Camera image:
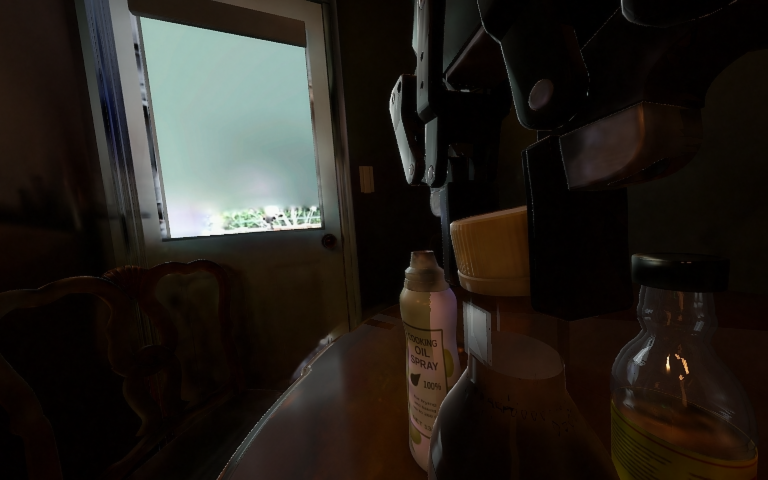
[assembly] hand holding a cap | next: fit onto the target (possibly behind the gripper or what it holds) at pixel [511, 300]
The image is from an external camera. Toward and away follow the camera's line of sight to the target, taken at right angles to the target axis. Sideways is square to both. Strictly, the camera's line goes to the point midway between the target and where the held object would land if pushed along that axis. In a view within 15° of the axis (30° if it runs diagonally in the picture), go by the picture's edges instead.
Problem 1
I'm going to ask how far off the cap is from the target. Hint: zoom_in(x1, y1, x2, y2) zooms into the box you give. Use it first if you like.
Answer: zoom_in(440, 130, 680, 370)
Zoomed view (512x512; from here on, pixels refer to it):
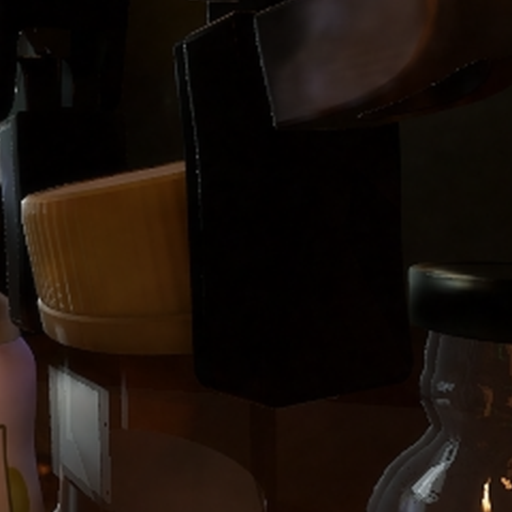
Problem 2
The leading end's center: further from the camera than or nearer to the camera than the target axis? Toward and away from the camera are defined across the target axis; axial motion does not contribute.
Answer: Further
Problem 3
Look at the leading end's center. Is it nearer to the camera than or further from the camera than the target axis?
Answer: Further
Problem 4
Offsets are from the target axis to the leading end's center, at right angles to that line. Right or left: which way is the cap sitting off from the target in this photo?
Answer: right
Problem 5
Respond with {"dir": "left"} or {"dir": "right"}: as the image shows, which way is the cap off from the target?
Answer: {"dir": "right"}
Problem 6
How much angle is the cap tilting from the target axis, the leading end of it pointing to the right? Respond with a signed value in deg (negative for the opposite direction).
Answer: +8
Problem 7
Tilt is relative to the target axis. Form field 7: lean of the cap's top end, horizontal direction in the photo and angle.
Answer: Left, 8°
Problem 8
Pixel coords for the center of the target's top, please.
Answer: (151, 362)
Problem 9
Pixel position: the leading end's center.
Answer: (163, 311)
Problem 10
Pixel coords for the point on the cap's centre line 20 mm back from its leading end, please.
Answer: (137, 174)
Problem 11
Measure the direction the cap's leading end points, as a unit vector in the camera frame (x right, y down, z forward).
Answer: [0.22, 0.97, 0.07]
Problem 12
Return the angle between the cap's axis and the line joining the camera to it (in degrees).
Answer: 73 degrees
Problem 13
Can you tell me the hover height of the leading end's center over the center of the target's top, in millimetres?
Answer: 7.0 mm
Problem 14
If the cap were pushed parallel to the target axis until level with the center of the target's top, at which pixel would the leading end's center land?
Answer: (165, 358)
